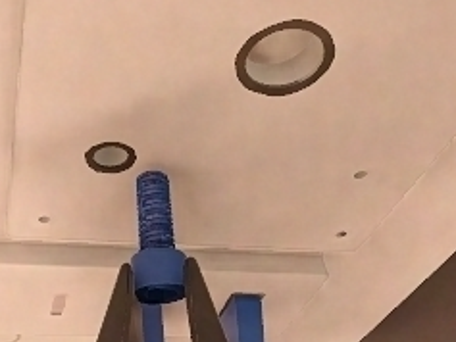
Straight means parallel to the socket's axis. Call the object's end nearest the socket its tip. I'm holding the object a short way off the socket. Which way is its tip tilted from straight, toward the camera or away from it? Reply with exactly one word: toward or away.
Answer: toward
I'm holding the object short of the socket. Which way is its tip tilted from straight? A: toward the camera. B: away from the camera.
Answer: A
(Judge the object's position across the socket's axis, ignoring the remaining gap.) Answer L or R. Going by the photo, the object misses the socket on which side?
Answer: R
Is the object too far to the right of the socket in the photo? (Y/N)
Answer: Y
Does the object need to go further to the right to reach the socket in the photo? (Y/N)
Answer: N
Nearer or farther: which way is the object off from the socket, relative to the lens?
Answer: Farther
